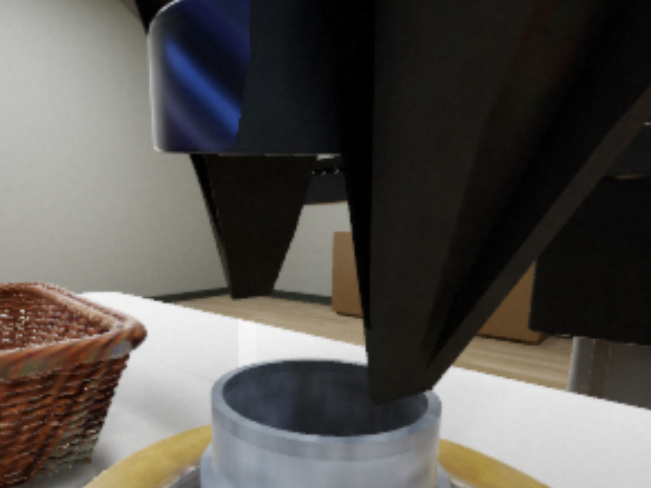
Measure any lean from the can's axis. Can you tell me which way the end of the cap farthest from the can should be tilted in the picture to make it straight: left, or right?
Left
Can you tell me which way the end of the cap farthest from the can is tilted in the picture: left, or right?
Right
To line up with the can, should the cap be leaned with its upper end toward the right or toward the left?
Its upper end should be leaned toward the left.
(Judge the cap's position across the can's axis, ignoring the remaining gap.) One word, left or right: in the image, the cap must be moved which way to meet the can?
right
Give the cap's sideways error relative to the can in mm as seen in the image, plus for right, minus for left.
-3 mm
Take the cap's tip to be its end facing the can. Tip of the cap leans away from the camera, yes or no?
Yes
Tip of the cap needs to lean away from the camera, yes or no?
No
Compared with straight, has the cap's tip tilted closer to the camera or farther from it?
Farther from the camera.
